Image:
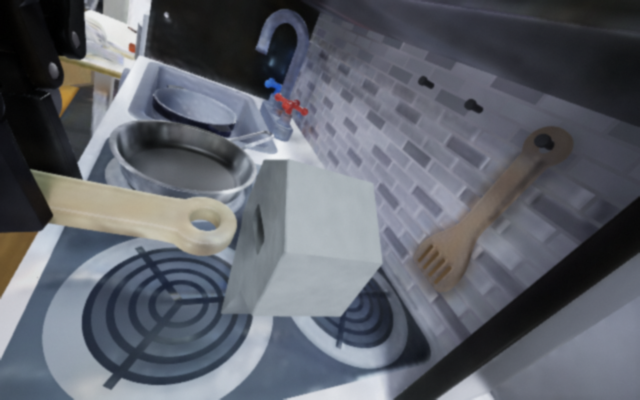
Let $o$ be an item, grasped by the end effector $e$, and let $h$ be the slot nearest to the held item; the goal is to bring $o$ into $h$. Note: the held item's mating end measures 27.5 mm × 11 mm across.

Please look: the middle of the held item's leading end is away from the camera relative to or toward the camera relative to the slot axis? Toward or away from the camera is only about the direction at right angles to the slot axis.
Toward

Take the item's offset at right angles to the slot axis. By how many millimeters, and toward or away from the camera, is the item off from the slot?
4.1 mm toward the camera.

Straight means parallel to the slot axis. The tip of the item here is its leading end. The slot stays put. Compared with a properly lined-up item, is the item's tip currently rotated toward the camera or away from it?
The tip is rotated 4° toward the camera.

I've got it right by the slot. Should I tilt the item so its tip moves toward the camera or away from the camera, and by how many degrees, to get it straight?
Tip away from the camera, 4°

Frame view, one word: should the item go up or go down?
up

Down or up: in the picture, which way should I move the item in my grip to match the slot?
up

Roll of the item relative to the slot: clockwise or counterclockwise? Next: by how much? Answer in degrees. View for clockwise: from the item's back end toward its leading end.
9° clockwise

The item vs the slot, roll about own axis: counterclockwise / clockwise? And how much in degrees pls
9° clockwise

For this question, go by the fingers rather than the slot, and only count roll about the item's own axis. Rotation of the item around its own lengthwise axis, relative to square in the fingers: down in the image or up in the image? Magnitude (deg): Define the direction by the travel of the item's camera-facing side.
6° down
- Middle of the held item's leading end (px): (235, 230)
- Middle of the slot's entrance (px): (258, 227)
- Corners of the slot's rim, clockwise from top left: (258, 201), (265, 239), (256, 257), (252, 218)
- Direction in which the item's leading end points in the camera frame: [0.89, 0.22, 0.40]

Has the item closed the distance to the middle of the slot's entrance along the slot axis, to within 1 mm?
No
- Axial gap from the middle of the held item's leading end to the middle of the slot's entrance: 11.7 mm
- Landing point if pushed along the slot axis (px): (259, 234)
